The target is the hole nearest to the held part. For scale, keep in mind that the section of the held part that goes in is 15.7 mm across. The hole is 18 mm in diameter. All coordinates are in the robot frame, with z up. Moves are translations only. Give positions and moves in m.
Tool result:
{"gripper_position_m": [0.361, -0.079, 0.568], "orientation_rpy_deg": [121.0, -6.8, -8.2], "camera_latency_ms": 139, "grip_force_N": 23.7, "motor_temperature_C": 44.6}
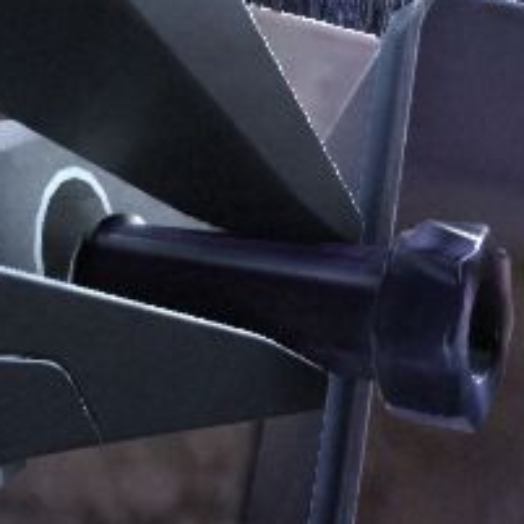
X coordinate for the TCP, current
0.361
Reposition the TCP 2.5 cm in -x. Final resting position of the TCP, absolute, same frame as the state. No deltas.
[0.336, -0.079, 0.568]
